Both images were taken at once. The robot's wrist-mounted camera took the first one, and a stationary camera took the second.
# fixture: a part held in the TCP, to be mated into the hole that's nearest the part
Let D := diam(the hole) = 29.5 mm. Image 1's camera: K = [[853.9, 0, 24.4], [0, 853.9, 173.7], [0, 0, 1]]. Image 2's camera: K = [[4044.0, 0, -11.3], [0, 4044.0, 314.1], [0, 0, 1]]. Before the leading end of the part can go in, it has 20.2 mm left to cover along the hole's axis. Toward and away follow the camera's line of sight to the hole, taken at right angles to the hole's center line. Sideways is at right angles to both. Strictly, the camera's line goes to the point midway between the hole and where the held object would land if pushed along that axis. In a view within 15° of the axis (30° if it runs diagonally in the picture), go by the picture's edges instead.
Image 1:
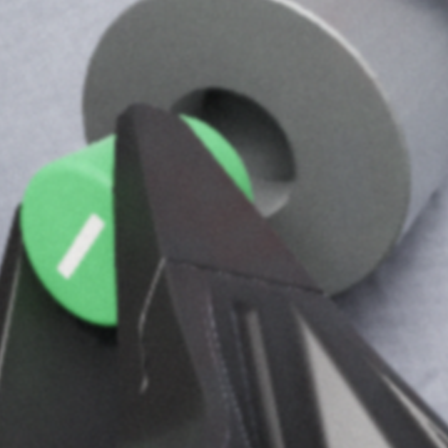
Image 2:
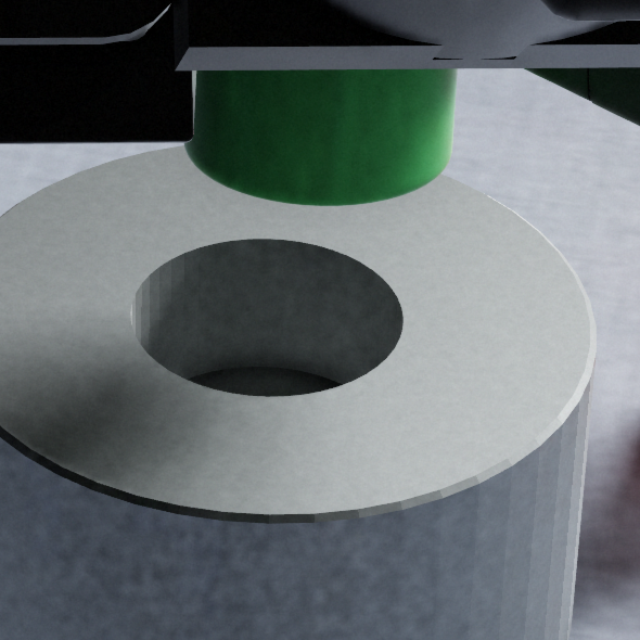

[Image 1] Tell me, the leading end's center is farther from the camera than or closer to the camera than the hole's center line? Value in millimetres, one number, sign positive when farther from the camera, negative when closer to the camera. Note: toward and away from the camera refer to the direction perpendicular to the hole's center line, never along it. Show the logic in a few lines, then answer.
Image 1: leading end at (186, 188), hole at (224, 156)
Image 2: leading end at (317, 153), hole at (266, 315)
Let g be the gap along the axis, d the offset away from image 1's camera, and s the offset downward in image 1
s ≈ -0.3 mm
In image 1 it looks 8.9 mm out along the axis: 0.63 g + 0.78 d = 8.9
In image 2 it looks 17.3 mm out along the axis: 0.82 g - 0.13 d - 0.56 s = 17.3
Solving: g = 20.1 mm, d = -4.8 mm
So: -4.8
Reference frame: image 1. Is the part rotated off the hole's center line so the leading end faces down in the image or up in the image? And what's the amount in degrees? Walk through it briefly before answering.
Leading end at (186, 188)
20 mm back along its center line: (117, 226)
If it were straight, that would be at (125, 243)
The difference has a component of 17.9 px up in the image
At about 6.09 px/mm, that's 17.9 / 6.09 = 2.9 mm
Its back end leans asin(2.9 / 20) = 8° that way, so its leading end points down in the image
So: down, 8°
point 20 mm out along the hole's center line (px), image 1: (173, 202)
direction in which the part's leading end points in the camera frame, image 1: [0.70, -0.31, 0.65]
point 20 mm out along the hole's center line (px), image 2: (271, 161)
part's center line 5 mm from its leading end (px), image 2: (319, 110)
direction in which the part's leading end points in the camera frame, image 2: [-0.01, 0.89, 0.45]
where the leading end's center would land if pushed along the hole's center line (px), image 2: (310, 309)
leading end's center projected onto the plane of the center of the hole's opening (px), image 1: (238, 141)
